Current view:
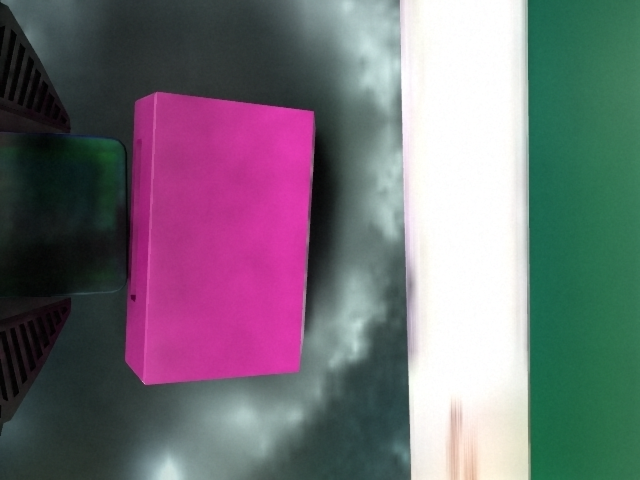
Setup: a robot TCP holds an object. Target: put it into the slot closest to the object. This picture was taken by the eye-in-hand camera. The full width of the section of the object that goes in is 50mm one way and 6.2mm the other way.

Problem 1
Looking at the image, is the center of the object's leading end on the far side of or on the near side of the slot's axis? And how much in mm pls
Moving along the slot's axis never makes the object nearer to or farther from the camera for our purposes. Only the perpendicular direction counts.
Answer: Far side, 8.8 mm
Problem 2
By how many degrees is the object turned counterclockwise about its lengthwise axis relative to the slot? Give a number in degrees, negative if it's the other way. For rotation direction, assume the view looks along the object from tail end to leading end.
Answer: 3.3
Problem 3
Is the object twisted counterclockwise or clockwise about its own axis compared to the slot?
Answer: Counterclockwise
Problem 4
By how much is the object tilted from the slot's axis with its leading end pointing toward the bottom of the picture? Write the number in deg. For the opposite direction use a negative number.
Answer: -1.8
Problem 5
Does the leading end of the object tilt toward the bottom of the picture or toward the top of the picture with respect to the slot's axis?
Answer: Up
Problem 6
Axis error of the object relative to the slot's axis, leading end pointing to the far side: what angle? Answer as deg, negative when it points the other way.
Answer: 1.1
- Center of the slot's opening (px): x=135, y=220
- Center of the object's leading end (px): x=125, y=215
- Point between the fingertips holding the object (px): x=29, y=215
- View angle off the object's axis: 77.0 degrees
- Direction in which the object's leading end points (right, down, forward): [0.87, -0.01, 0.49]
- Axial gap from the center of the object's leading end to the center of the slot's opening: 1.3 mm
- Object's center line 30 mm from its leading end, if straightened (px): x=25, y=212
